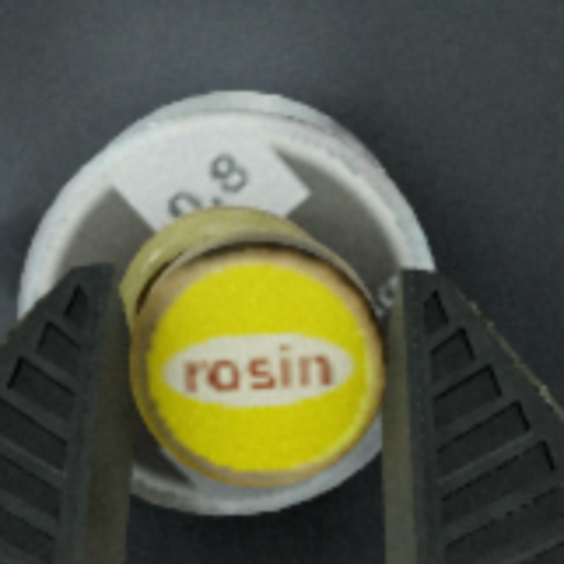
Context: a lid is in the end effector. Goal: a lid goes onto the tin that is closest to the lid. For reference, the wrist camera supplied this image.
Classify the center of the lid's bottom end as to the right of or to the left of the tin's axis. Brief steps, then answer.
Leading end at (259, 350), tin at (227, 338)
Gap along the axis ≈ 3.2 mm
Pushed straight on, it lands at (259, 343)
Its miss has a component of 32.7 px right
Scale that way ≈ 8.09 px/mm
Offset = 32.7 / 8.09 = 4.0 mm
So: right
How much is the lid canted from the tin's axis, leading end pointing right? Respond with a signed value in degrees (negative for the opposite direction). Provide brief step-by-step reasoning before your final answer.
Leading end at (259, 350)
10 mm back along its center line: (257, 377)
If it were straight, that would be at (258, 377)
The difference has a component of 0.9 px left
At about 8.92 px/mm, that's 0.9 / 8.92 = 0.1 mm
Its back end leans asin(0.1 / 10) = 1° that way, so its leading end points right
So: 1
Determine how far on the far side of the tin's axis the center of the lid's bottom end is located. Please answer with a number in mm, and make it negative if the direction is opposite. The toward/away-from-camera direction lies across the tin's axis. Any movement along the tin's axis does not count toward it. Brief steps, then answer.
Leading end at (259, 350), tin at (227, 338)
Gap along the axis ≈ 3.2 mm
Pushed straight on, it lands at (259, 343)
Its miss has a component of 1.9 px to the far side
Scale that way ≈ 7.75 px/mm
Offset = 1.9 / 7.75 = 0.2 mm
So: 0.2
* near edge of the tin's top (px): (236, 231)
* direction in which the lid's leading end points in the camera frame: [0.00, -0.26, 0.96]
